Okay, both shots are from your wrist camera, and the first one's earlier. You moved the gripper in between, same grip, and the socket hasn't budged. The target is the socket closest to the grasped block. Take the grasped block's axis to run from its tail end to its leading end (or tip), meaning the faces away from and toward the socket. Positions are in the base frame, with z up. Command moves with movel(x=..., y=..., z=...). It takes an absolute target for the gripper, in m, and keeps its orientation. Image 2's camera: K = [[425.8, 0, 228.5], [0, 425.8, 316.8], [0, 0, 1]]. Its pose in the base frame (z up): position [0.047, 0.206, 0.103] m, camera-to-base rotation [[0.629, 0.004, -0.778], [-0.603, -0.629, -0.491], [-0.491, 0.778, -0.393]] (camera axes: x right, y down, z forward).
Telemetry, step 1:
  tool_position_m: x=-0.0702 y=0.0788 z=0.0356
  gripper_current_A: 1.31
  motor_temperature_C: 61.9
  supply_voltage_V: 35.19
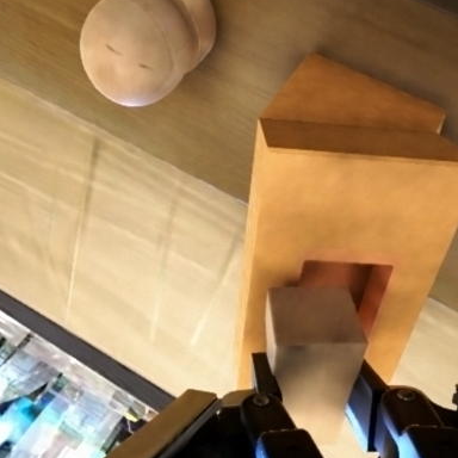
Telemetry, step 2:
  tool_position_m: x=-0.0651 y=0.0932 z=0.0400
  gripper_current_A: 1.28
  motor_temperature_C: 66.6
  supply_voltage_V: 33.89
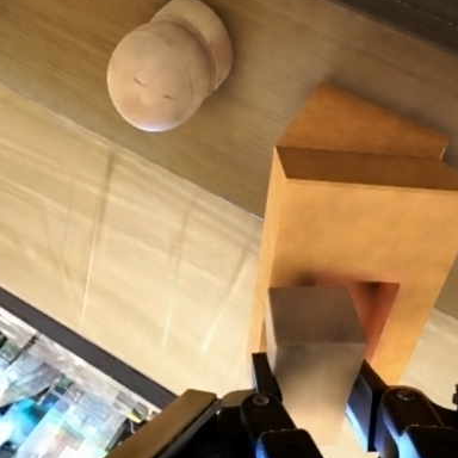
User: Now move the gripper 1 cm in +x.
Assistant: movel(x=-0.0551, y=0.0932, z=0.0400)
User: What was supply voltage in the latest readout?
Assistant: 33.89 V
